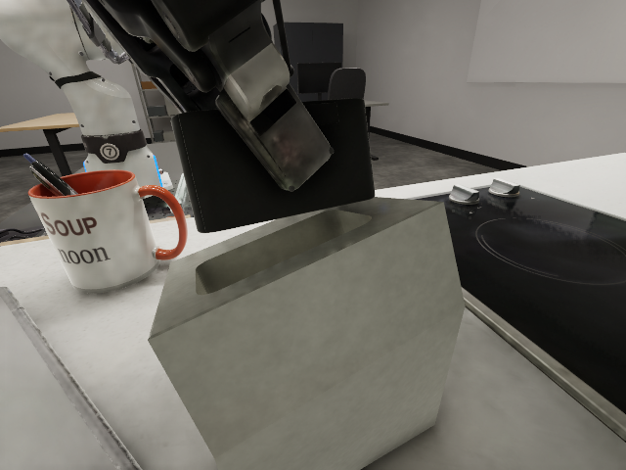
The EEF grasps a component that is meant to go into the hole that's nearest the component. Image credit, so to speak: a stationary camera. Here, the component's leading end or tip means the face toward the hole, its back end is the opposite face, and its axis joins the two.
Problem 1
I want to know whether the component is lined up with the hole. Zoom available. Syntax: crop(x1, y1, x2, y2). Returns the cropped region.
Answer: crop(100, 40, 470, 410)
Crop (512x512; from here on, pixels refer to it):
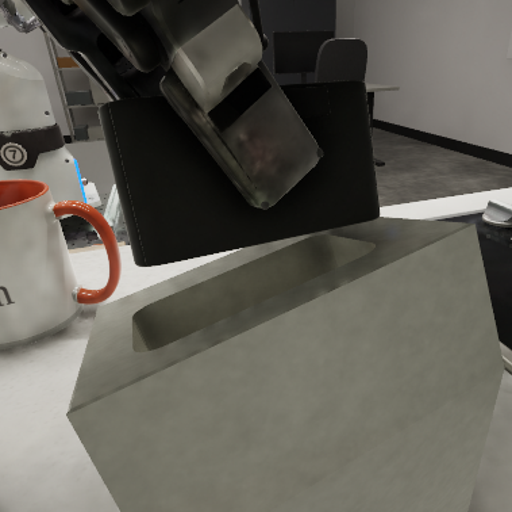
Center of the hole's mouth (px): (248, 281)
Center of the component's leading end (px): (253, 235)
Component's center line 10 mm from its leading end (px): (248, 205)
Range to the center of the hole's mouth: 13.8 cm
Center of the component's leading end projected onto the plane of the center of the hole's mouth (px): (266, 270)

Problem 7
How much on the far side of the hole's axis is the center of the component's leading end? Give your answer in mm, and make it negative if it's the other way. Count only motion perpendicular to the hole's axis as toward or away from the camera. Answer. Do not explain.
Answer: 5

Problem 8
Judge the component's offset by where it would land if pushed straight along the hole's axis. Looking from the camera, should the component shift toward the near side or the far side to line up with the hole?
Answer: Near side

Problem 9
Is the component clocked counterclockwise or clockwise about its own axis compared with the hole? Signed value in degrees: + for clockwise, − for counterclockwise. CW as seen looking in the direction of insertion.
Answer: -0.7

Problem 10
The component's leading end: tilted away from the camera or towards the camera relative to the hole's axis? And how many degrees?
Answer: 3.0° towards
